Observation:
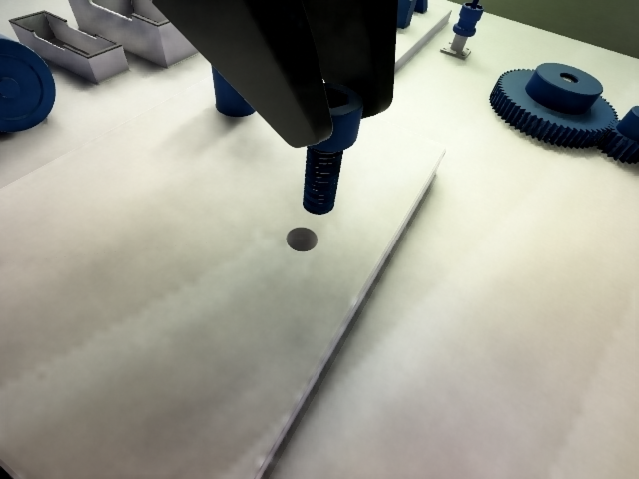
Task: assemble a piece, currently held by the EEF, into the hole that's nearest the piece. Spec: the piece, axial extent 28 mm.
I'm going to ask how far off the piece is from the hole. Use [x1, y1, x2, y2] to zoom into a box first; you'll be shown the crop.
[240, 120, 420, 300]
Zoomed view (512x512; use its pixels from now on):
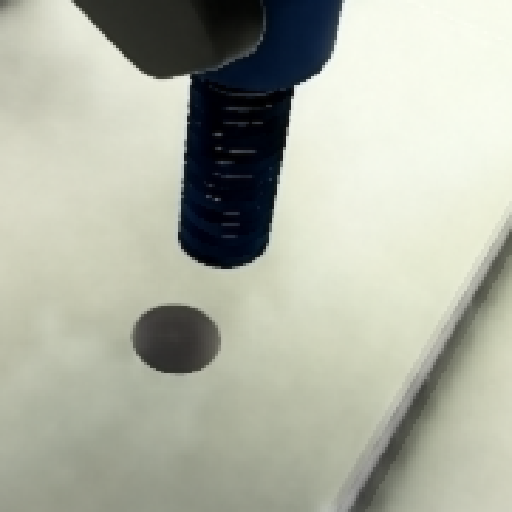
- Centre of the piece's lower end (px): [223, 238]
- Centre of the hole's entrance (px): [176, 337]
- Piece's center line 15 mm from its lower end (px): [240, 100]
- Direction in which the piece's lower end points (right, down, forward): [-0.09, 0.64, 0.76]
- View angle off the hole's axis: 39°
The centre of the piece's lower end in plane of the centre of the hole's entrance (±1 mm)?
No
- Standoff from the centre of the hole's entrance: 16.6 mm
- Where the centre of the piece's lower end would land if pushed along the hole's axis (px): [205, 351]
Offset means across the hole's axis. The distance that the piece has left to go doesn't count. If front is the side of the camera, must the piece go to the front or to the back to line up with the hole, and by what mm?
To the back, 1.3 mm.
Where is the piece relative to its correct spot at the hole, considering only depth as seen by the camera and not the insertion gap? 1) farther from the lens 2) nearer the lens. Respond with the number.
2
